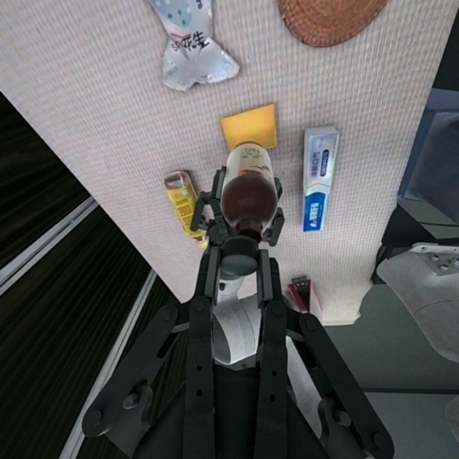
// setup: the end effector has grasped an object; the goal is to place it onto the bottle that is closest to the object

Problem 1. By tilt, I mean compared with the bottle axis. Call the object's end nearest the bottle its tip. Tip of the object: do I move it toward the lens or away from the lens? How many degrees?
Away from the lens, 5°
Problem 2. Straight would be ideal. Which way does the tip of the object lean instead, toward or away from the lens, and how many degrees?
Toward the lens, 5°
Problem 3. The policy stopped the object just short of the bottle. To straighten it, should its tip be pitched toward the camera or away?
Its tip should be pitched away from the camera.
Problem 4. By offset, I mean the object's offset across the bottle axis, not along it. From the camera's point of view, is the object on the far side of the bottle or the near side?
The near side
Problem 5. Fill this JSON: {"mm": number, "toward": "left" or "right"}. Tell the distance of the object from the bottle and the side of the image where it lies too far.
{"mm": 8, "toward": "left"}
